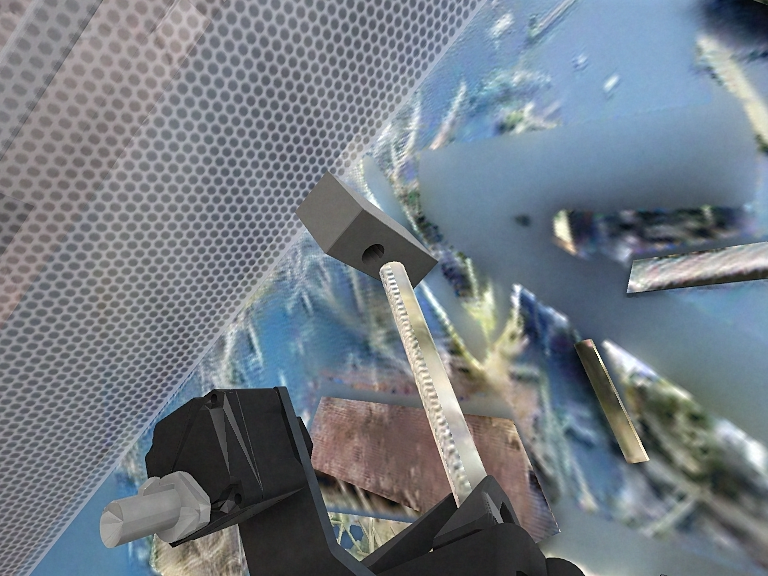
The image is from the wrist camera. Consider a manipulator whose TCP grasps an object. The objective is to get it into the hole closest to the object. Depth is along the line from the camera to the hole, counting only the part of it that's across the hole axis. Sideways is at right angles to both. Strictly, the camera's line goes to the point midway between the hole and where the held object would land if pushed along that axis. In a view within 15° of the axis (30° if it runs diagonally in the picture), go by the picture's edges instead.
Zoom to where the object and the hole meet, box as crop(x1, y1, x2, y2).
crop(340, 220, 490, 370)
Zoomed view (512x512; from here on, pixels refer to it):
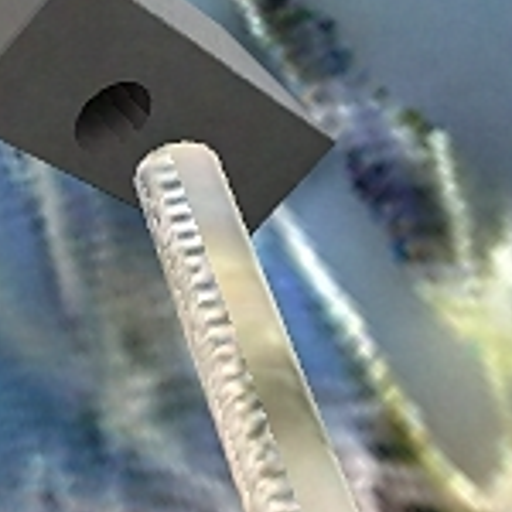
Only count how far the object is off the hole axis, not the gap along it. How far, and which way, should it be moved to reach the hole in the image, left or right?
3 mm left
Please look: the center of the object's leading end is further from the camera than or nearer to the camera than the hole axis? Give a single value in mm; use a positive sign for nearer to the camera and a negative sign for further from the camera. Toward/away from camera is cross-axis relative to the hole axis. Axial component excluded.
1
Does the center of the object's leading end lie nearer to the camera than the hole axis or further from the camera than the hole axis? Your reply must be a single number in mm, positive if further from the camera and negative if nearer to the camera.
-1
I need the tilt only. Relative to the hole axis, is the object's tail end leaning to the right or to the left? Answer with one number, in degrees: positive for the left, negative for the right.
15.2
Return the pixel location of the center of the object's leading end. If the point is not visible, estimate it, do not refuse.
(176, 172)
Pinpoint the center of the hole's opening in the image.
(113, 117)
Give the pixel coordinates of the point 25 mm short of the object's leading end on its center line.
(209, 261)
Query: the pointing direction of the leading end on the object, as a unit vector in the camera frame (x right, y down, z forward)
[-0.24, -0.72, 0.65]
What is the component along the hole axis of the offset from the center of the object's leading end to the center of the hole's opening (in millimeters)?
23
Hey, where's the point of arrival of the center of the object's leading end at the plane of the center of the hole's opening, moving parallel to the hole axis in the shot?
(120, 106)
